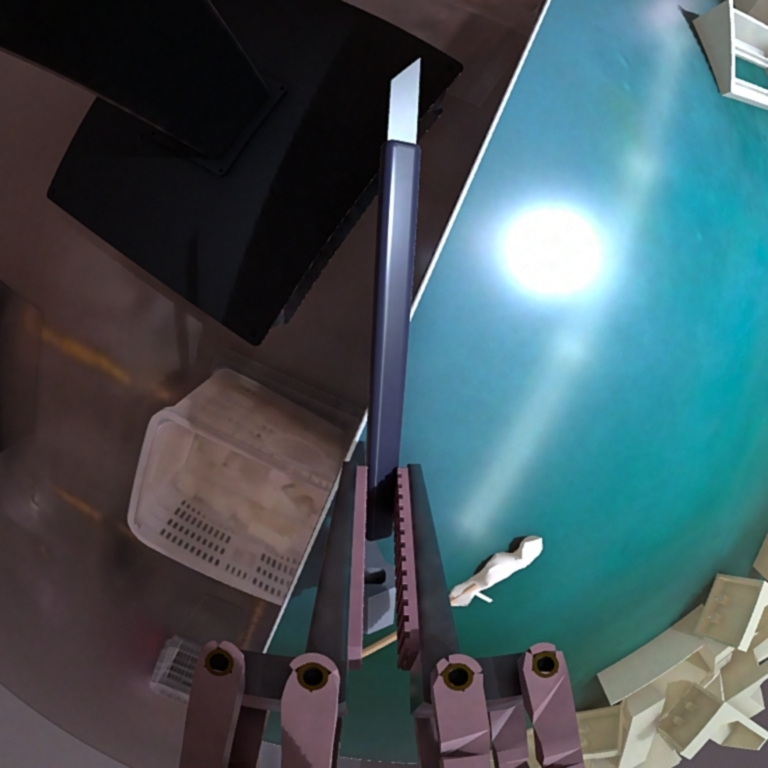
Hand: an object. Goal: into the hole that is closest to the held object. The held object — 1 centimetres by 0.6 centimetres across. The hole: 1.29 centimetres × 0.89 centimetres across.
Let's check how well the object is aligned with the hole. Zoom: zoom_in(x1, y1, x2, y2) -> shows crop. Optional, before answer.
zoom_in(310, 450, 480, 620)
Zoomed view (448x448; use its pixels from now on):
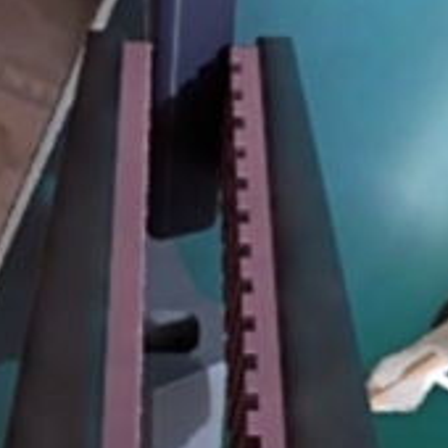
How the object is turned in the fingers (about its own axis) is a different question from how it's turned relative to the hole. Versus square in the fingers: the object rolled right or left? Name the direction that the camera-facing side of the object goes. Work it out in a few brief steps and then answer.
Across its leading end, its midline runs from [142, 235] to [212, 220]
Square in the fingers, that would run from [140, 226] to [215, 228]
So it's rolled about 21° right
Answer: Right
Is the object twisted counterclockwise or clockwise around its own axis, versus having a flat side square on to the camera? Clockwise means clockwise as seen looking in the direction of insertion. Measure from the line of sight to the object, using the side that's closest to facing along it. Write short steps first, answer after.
Across its leading end, its midline runs from [142, 235] to [212, 220]
Square to the camera, that would run from [140, 225] to [215, 230]
So it's rolled about 24° counterclockwise
Answer: Counterclockwise
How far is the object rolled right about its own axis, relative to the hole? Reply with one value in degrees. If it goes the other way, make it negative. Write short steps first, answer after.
Across its leading end, its midline runs from [142, 235] to [212, 220]
Matched to the hole, that would run from [140, 226] to [215, 229]
So it's rolled about 22° right
Answer: 22
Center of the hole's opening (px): [154, 331]
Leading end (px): [177, 228]
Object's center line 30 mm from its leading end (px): [189, 34]
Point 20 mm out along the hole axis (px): [156, 227]
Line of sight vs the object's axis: 49°
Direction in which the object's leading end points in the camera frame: [-0.06, 0.95, 0.32]
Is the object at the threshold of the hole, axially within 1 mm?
No
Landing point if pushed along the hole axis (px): [174, 332]
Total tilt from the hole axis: 2°
